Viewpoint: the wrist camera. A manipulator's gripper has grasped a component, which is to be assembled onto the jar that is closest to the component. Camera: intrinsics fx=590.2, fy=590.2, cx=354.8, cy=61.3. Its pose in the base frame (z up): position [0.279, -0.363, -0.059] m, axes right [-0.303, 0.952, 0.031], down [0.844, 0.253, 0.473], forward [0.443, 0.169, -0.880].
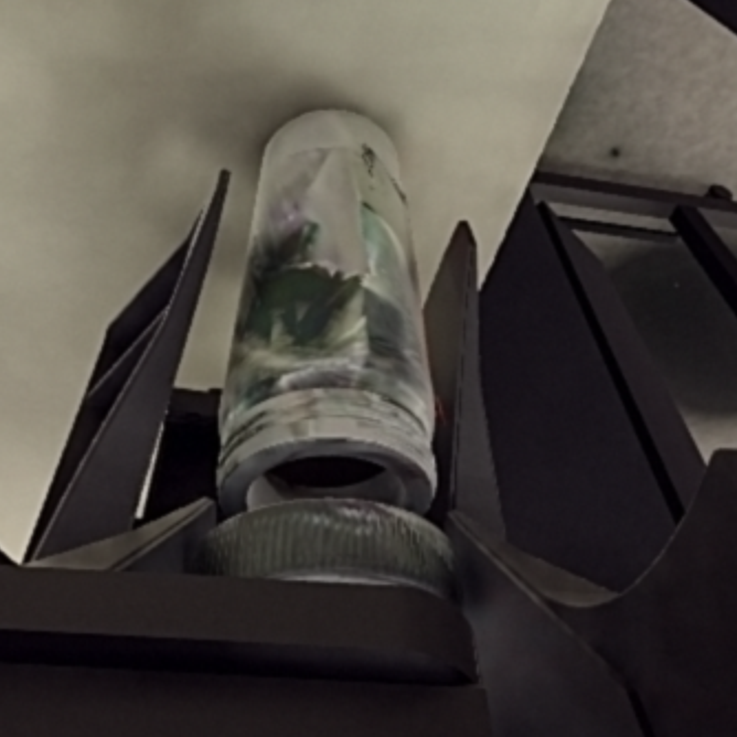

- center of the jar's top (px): (326,500)
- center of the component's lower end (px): (325,563)
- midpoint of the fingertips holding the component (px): (325,522)
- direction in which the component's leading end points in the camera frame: [-0.02, -0.49, 0.87]
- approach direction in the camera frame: [-0.03, -0.47, 0.88]
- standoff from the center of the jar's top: 0.84 cm
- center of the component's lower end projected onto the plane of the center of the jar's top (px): (326,515)
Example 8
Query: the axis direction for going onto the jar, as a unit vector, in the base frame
[0.00, 0.00, -1.00]
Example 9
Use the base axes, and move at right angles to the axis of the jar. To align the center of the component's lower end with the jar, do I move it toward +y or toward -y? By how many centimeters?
0.16 cm -y
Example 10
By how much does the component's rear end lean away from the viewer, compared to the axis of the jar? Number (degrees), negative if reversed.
1.0
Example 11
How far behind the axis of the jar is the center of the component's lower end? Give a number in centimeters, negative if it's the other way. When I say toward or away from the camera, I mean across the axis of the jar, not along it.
0.60
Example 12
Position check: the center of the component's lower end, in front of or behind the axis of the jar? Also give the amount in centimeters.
0.60 cm behind
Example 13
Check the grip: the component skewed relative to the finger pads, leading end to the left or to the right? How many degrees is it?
Can't tell exactly from this view: probably between 7.0 degrees left and 33.0 degrees right. I'd look again from closer, or from another side.
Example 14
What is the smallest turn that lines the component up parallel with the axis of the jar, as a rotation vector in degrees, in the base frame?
[0, -1, 0]
